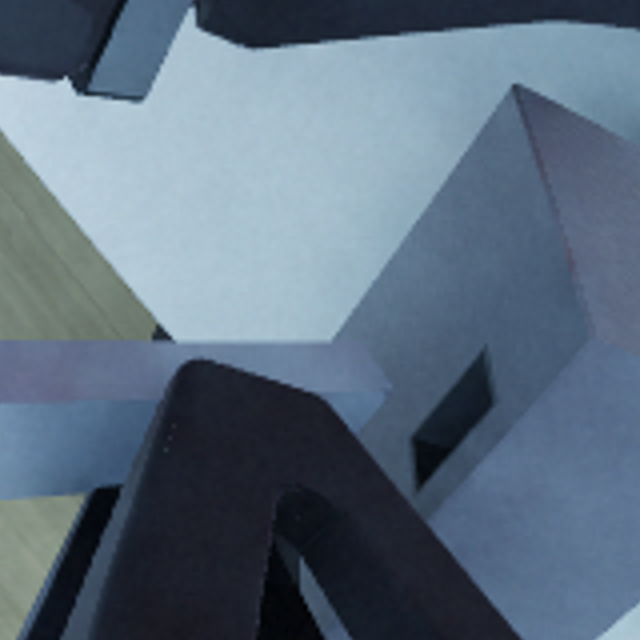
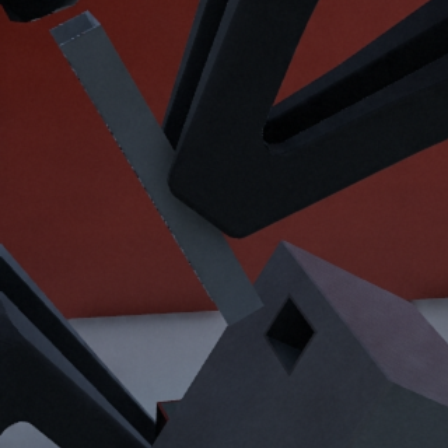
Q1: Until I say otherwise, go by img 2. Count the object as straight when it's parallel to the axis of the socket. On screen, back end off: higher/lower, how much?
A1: Higher, 31°
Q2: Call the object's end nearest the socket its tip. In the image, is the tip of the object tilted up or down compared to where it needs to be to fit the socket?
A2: down
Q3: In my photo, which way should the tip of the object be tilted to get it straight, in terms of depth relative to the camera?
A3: Toward the camera
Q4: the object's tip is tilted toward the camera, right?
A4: no
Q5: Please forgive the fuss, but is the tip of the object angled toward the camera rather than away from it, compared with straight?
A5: No
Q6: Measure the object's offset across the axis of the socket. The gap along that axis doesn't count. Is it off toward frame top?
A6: Yes
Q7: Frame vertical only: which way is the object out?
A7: Toward the top
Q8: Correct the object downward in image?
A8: Yes
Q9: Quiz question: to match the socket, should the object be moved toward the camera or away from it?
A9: Away from it
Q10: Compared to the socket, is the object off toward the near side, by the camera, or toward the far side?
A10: Toward the near side, 2.2 mm.
